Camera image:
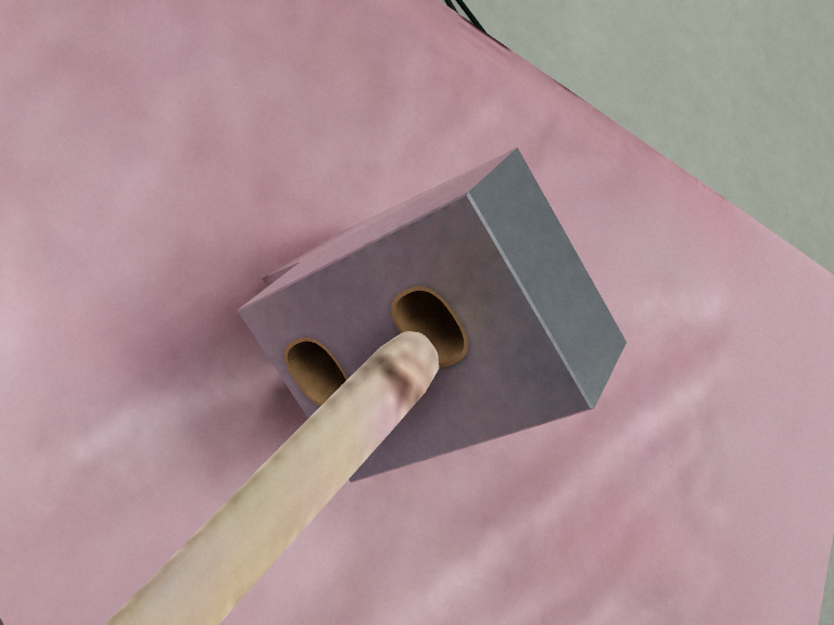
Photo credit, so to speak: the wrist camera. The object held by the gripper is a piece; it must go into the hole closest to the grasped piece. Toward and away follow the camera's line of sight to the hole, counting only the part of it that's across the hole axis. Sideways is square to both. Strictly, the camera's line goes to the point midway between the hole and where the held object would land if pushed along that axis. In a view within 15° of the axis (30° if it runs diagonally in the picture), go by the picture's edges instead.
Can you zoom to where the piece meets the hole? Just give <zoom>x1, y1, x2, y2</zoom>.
<zoom>320, 230, 560, 470</zoom>
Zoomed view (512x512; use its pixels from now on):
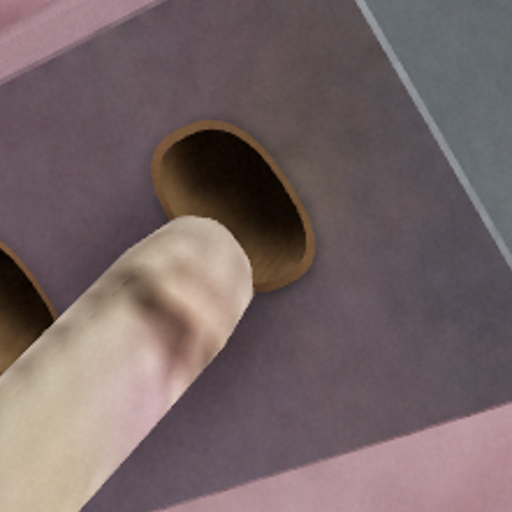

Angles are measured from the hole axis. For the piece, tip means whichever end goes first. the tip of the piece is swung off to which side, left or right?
right

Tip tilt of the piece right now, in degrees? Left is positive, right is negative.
-2°

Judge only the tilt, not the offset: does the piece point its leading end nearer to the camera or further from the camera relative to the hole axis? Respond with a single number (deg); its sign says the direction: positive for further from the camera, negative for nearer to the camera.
-15

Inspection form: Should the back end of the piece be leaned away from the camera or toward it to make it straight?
The back end should be leaned 15° toward the camera.

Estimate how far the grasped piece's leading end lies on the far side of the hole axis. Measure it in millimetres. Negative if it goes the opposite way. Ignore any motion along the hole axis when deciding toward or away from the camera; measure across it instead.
+3

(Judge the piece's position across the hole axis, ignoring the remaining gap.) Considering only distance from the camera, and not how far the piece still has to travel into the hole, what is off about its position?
It is too far from the camera

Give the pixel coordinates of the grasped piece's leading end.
(222, 248)

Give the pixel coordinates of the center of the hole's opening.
(232, 207)

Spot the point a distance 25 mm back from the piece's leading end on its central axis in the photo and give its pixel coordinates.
(87, 392)

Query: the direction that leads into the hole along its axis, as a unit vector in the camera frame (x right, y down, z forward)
[0.41, -0.44, 0.80]

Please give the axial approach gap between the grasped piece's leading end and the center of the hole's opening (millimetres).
2 mm

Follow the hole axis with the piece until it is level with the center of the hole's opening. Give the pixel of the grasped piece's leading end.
(230, 238)
